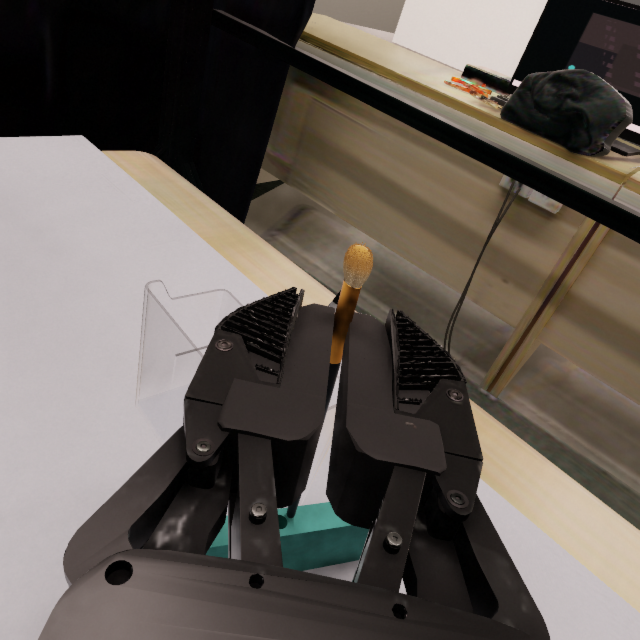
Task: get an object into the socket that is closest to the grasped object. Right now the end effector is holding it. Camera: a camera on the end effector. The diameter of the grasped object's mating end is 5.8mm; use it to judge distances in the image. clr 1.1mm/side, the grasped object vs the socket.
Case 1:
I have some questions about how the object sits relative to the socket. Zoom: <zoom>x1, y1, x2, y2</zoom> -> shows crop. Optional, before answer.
<zoom>240, 470, 340, 570</zoom>
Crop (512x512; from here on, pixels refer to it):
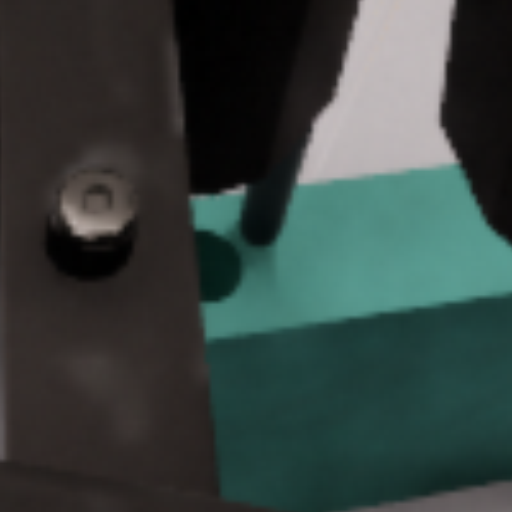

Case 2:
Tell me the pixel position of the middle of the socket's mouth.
(204, 265)

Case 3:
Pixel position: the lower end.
(256, 237)

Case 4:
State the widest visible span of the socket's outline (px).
81

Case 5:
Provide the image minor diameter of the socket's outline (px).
70

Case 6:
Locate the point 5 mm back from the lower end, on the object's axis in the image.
(264, 208)

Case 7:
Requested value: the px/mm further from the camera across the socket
8.7

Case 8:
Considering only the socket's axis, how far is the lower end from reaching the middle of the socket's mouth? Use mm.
0.1 mm

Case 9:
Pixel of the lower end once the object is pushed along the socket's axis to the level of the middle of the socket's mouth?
(256, 237)

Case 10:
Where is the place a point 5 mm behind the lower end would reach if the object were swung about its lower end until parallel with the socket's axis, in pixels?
(269, 209)

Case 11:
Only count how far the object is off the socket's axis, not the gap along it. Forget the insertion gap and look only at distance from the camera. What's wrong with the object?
Too far from the camera.
